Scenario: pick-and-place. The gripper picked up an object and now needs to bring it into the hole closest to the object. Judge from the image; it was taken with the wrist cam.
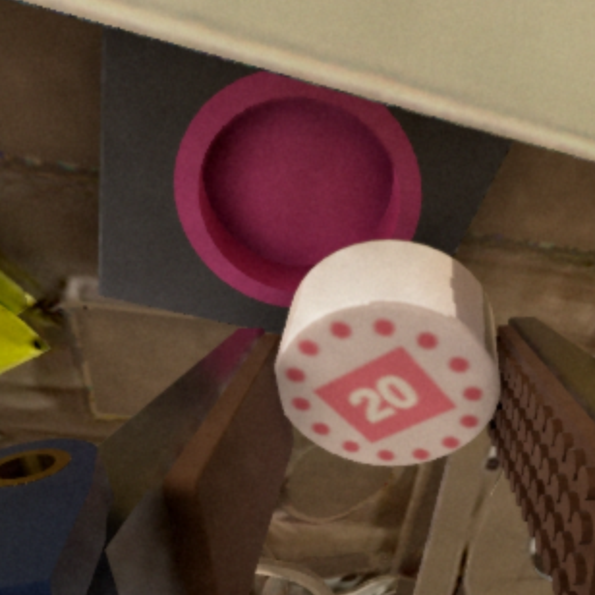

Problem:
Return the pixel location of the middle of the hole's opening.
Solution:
(301, 207)
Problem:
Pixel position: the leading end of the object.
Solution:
(391, 334)
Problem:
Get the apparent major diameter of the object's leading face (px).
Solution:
204 px
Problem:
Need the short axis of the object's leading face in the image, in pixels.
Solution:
166 px
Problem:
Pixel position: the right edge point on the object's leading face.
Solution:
(493, 332)
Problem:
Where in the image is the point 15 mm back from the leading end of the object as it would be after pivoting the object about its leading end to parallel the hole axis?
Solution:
(402, 396)
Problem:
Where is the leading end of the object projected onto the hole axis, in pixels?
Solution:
(306, 293)
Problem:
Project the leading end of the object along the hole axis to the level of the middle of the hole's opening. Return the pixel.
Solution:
(375, 248)
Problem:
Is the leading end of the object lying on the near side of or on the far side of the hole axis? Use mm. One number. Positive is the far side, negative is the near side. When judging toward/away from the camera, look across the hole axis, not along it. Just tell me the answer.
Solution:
+10.1
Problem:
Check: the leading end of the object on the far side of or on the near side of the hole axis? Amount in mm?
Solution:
far side, 10.1 mm
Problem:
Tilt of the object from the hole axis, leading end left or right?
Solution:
right
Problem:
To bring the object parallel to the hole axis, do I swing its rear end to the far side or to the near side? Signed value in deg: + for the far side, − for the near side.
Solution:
+2.0
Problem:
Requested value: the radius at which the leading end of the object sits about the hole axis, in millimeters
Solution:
16.4 mm
